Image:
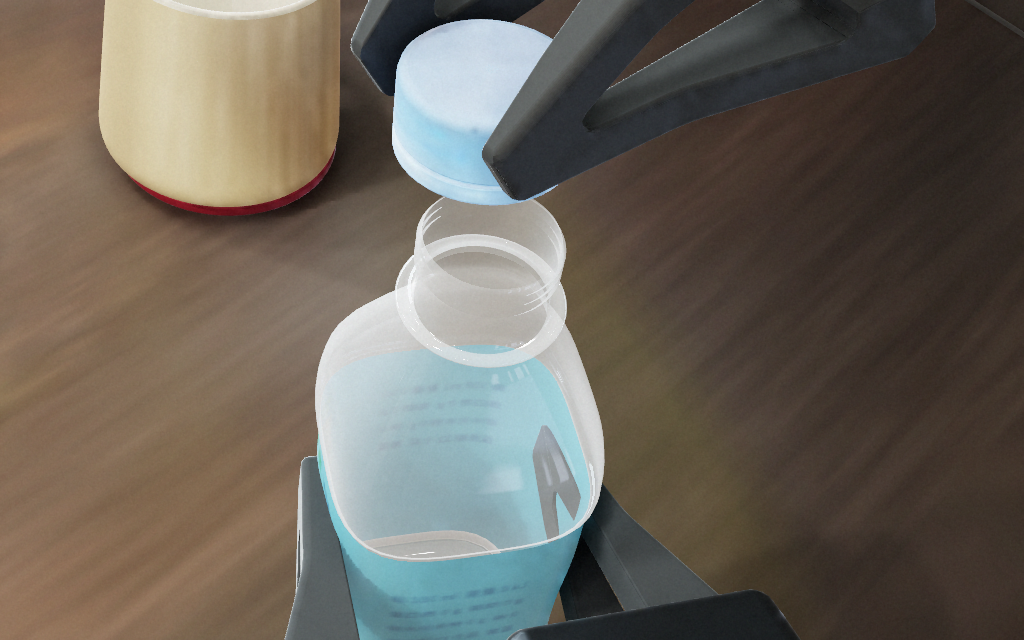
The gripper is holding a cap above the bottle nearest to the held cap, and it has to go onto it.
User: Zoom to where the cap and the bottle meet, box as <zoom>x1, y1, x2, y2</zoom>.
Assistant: <zoom>270, 0, 660, 390</zoom>
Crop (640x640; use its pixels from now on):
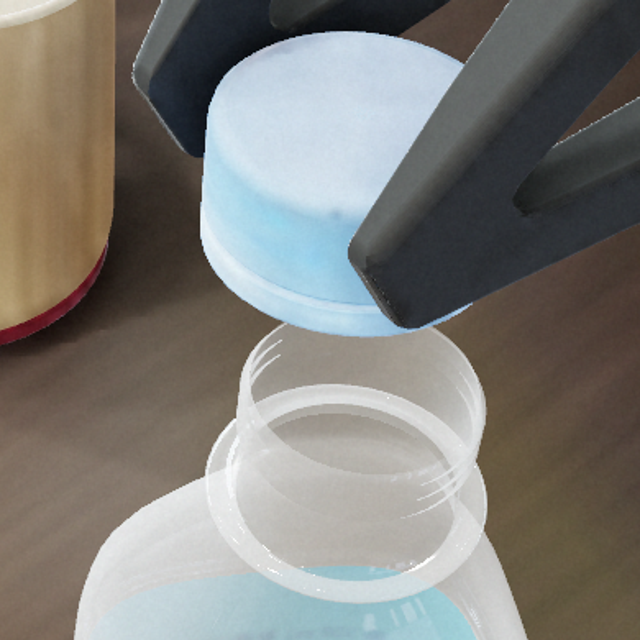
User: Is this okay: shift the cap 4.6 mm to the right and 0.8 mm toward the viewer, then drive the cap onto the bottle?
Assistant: No. Swing the cap's top 3° to the right and 3° toward the viewer, pivoting on its bottom. Then make that move, and slide it straight on.
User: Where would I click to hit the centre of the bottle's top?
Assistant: [366, 390]
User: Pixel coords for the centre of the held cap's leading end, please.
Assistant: [350, 240]
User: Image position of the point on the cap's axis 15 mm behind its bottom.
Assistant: [363, 120]
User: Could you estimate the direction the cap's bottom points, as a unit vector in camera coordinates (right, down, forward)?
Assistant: [-0.10, 0.69, 0.71]
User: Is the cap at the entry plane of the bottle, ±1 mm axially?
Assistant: No
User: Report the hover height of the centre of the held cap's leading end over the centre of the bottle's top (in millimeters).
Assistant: 20.2 mm
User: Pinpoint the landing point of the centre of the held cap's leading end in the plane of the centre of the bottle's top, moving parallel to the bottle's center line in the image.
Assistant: [325, 377]
